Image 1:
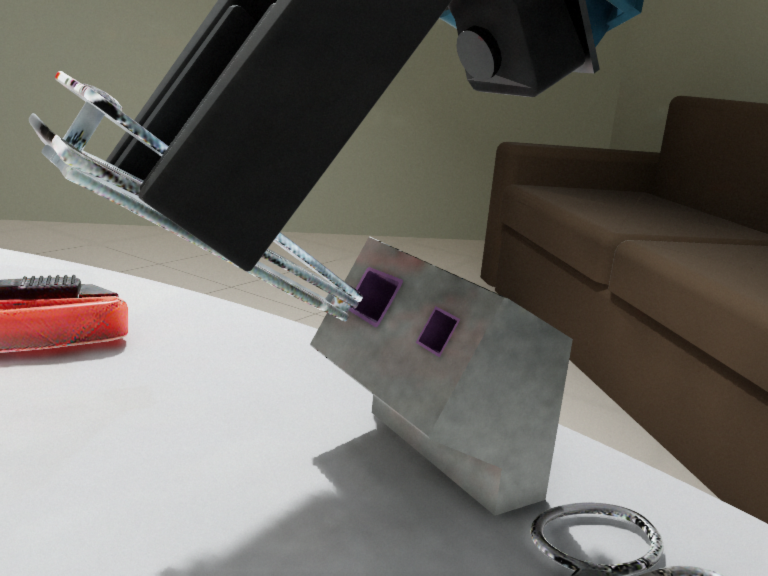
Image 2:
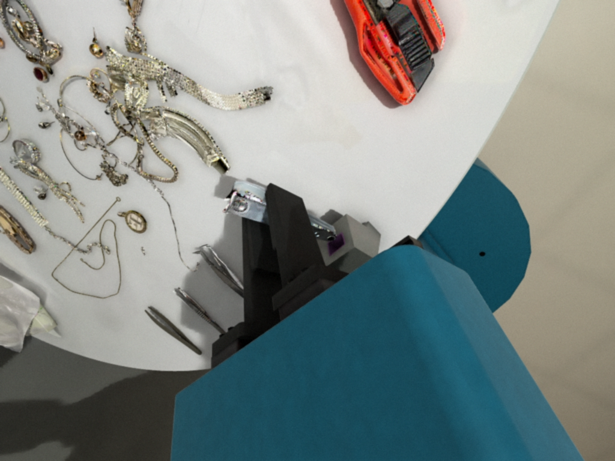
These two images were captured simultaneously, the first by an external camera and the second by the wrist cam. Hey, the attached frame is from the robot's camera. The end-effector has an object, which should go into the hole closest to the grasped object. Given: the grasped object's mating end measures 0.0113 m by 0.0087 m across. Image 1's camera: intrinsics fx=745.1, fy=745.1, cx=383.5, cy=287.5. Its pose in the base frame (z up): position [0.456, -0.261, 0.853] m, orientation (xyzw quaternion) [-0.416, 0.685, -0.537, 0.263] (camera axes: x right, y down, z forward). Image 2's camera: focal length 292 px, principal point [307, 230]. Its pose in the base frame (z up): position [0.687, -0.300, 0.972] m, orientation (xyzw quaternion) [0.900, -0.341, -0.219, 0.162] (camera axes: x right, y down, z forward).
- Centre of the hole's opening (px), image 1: [373, 294]
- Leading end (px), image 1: [352, 306]
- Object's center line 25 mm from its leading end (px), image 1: [273, 257]
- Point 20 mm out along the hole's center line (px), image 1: [307, 258]
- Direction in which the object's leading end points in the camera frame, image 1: [0.63, 0.43, 0.65]
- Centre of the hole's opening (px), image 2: [336, 244]
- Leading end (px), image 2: [334, 236]
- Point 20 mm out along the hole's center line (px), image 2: [314, 231]
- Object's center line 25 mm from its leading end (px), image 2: [305, 223]
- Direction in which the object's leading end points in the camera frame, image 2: [0.78, 0.32, 0.54]
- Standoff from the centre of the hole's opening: 2.5 mm
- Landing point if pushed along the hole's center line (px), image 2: [336, 237]
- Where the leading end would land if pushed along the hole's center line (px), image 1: [360, 310]

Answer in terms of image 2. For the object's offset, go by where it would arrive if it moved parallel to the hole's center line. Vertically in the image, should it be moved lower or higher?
Lower

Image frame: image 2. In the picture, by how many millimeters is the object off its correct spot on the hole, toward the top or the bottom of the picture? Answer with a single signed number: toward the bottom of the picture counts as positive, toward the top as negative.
-4.1 mm

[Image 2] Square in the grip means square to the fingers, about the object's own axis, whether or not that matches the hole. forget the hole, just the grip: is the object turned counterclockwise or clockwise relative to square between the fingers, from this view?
clockwise

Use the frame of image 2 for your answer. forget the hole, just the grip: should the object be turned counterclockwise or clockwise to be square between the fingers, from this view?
counterclockwise

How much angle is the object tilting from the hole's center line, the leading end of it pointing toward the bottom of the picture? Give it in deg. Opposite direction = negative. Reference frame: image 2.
-6

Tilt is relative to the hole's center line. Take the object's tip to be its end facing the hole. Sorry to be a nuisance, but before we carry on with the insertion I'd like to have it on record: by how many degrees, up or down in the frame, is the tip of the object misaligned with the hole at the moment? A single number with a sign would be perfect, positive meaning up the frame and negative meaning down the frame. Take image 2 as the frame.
+6°

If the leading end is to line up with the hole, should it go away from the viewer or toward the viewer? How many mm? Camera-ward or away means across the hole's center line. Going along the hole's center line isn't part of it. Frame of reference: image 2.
2.9 mm toward
